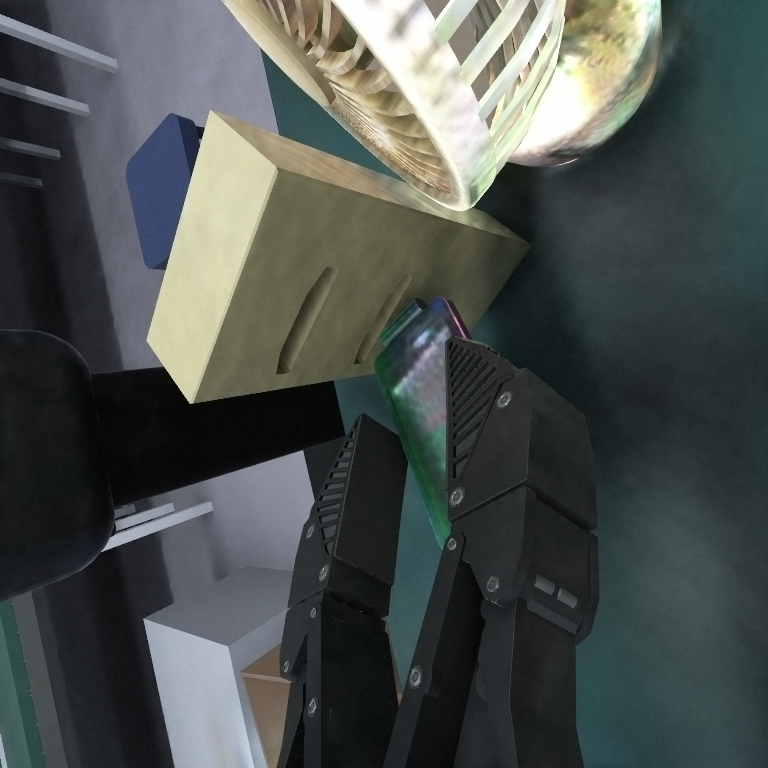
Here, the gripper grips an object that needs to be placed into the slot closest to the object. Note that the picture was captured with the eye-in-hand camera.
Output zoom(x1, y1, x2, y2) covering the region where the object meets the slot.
zoom(300, 160, 570, 430)
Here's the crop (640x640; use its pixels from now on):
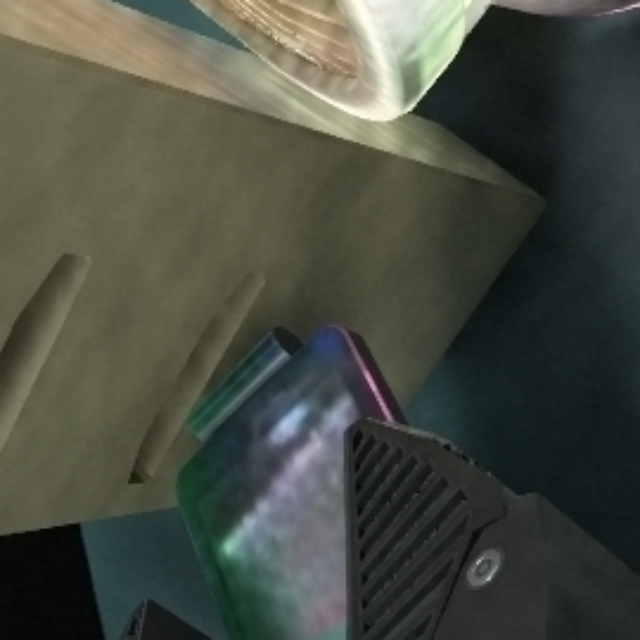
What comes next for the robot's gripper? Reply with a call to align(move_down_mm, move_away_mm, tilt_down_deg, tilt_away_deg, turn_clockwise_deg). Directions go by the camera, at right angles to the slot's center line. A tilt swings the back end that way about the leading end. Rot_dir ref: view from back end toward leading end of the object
align(8.5, -0.5, -19, 12, 0)
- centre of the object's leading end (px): [239, 372]
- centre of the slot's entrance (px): [189, 384]
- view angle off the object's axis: 52°
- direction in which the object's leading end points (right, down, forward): [-0.30, -0.80, 0.52]
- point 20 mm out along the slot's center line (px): [255, 448]
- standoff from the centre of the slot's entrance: 6.0 mm
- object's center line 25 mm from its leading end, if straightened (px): [326, 452]
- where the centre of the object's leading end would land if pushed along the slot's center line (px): [219, 354]
